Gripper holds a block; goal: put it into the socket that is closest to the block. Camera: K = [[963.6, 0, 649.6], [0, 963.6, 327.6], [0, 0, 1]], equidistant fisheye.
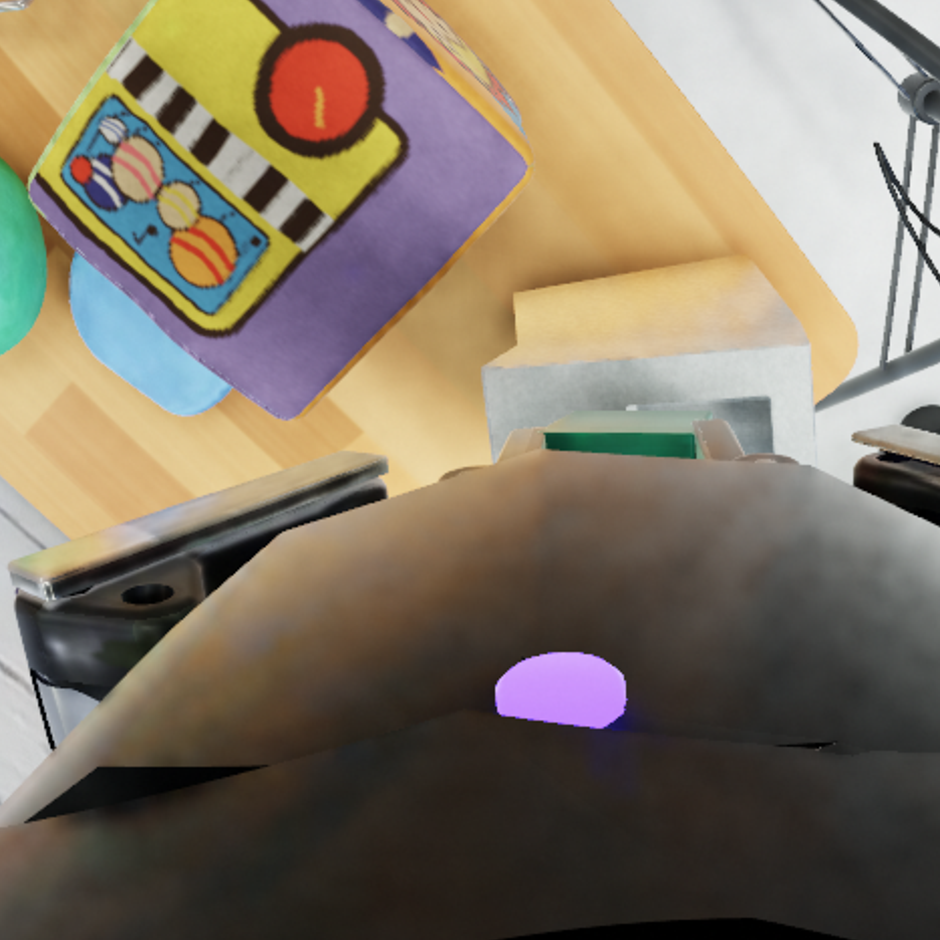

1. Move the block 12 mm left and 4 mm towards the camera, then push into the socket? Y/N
No. That move goes the wrong way. Swing the block's tail end 5° right and 2° away from the camera, pivoting on its leading end. Roll it 3° counterclockwise, as seen from its tail end. Move the block 12 mm right and 4 mm towards the camera. Then guide it straight in.

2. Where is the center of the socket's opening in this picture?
(703, 469)

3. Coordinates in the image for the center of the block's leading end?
(644, 477)

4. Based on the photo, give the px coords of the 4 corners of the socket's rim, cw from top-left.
(625, 405), (770, 395), (780, 530), (639, 539)

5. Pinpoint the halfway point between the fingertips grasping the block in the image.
(622, 468)

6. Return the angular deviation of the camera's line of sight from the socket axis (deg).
16°

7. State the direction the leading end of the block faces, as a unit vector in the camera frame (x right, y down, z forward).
[0.17, -0.07, 0.98]

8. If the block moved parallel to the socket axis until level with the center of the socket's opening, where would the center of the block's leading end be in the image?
(646, 471)
